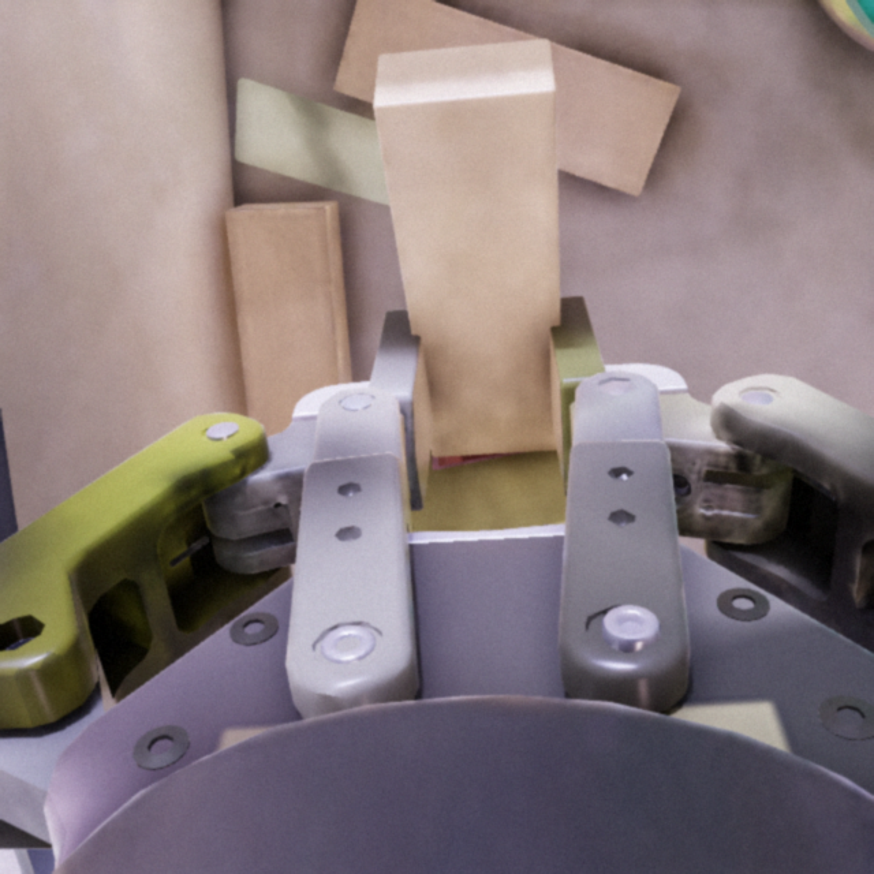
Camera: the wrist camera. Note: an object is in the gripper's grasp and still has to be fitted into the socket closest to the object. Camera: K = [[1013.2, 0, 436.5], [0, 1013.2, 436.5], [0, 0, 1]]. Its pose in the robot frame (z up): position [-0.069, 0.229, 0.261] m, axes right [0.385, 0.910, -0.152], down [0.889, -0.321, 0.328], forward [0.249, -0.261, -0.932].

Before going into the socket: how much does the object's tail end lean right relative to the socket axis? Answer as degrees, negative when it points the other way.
12
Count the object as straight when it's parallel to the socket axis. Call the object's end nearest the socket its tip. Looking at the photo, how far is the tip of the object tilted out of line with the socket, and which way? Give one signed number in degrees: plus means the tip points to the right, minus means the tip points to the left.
-12°
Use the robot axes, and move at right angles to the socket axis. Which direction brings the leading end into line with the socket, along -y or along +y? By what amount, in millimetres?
0.2 mm +y
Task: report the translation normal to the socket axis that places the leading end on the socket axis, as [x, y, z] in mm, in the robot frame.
[-1.5, 0.2, -2.4]
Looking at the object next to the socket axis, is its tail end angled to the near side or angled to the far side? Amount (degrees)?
0 degrees
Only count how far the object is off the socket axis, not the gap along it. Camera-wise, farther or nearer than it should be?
Nearer
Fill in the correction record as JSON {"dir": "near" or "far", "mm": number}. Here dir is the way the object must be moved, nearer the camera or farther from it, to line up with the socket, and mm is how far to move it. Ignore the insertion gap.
{"dir": "far", "mm": 2.7}
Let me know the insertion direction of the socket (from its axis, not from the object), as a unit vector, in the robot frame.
[0.83, -0.12, -0.55]
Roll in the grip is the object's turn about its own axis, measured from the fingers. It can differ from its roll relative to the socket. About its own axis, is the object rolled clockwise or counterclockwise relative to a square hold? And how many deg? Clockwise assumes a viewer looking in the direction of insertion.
1 degree clockwise
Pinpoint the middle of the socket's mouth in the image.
(499, 423)
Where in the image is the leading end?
(496, 426)
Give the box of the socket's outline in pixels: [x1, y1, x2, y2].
[437, 381, 566, 466]
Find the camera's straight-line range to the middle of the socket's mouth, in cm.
20.4 cm
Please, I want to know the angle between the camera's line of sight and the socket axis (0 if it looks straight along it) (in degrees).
41
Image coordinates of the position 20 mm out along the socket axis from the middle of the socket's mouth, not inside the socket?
(472, 359)
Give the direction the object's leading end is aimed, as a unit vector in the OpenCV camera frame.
[0.11, 0.66, 0.74]
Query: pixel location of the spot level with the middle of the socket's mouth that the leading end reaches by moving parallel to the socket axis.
(500, 434)
